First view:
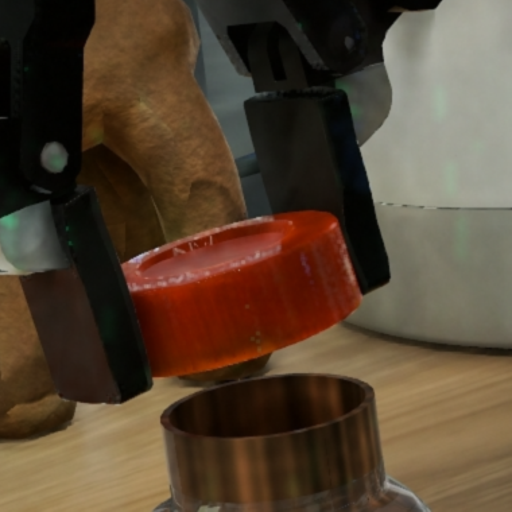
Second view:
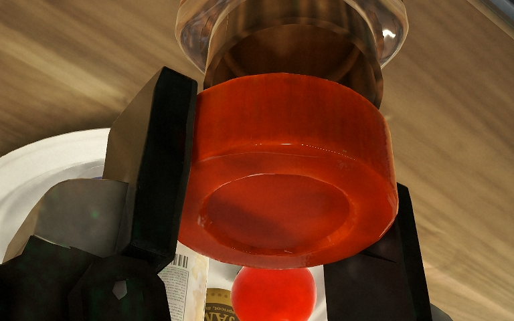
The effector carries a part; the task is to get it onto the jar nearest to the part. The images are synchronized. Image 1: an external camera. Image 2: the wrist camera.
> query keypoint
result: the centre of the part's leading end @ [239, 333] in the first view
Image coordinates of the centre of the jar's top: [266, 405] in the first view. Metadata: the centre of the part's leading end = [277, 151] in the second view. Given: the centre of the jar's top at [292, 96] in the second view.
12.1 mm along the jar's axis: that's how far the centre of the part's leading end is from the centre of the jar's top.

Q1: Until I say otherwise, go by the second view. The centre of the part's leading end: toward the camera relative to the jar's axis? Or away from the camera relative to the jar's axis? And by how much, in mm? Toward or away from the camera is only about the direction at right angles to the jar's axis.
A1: away, 4.1 mm

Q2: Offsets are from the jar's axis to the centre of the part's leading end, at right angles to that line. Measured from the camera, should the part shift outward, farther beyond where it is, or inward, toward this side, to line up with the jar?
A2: Inward

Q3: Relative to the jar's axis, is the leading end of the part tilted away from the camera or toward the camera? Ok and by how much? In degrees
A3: toward, 9°

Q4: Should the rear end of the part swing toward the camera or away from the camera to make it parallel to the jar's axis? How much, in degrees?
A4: toward, 9°
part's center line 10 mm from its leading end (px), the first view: [222, 278]
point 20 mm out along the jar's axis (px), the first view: [251, 293]
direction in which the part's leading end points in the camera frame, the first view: [0.29, 0.94, 0.15]
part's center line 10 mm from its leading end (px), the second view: [277, 194]
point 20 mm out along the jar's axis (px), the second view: [294, 164]
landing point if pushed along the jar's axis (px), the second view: [277, 111]
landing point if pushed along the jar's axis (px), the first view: [248, 400]

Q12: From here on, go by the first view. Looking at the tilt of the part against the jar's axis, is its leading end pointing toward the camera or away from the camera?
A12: toward

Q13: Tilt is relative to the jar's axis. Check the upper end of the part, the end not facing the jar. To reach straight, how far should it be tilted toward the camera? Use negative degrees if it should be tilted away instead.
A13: 3°
